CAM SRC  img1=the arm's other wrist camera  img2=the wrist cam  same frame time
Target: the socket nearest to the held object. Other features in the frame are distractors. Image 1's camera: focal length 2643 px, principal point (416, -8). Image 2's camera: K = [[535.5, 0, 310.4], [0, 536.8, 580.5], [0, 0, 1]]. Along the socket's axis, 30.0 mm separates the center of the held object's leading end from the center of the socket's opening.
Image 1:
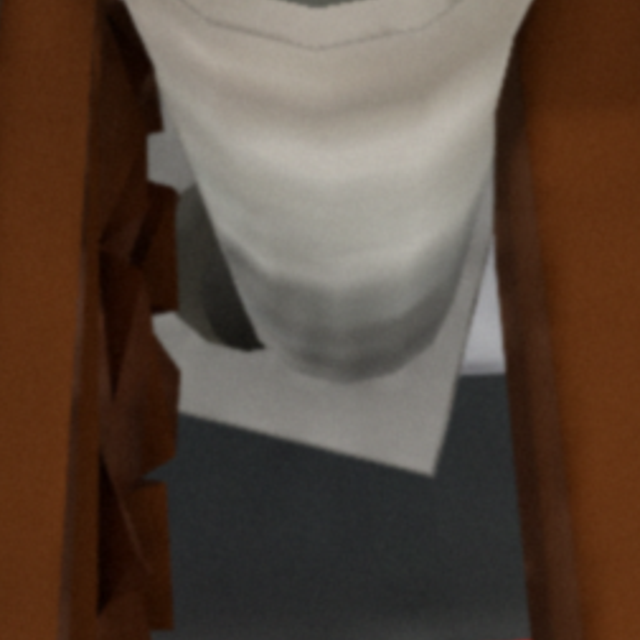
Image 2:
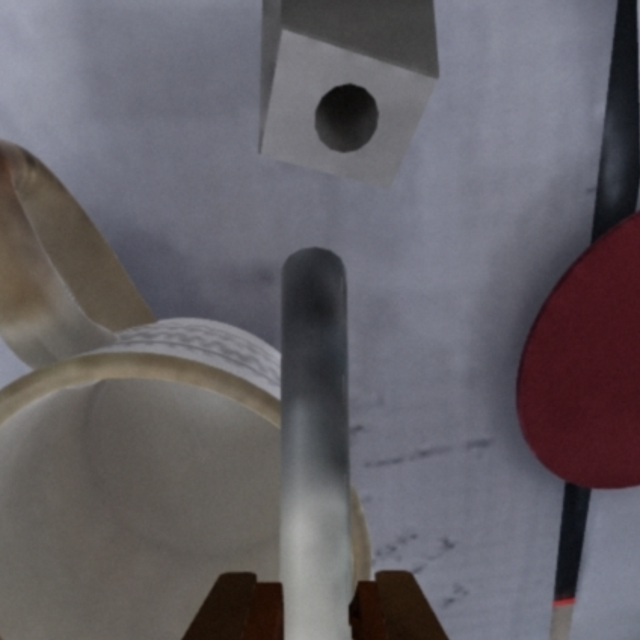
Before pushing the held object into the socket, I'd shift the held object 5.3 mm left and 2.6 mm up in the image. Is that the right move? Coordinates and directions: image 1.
No. Tilt the held object's tail end 4.4 degrees down in the image, pivoting on its leading end. Then make that move, and slide it straight in.
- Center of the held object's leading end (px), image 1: (347, 276)
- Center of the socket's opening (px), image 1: (250, 255)
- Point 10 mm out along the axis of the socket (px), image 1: (242, 244)
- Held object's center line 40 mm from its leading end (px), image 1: (337, 87)
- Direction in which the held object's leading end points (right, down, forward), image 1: [-0.02, 0.23, 0.97]
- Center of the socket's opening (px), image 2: (346, 120)
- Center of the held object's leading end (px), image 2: (313, 268)
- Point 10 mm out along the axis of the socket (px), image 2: (347, 171)
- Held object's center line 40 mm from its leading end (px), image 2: (315, 554)
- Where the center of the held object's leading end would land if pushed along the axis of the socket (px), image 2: (312, 101)
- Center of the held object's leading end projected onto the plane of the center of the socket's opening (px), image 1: (350, 304)
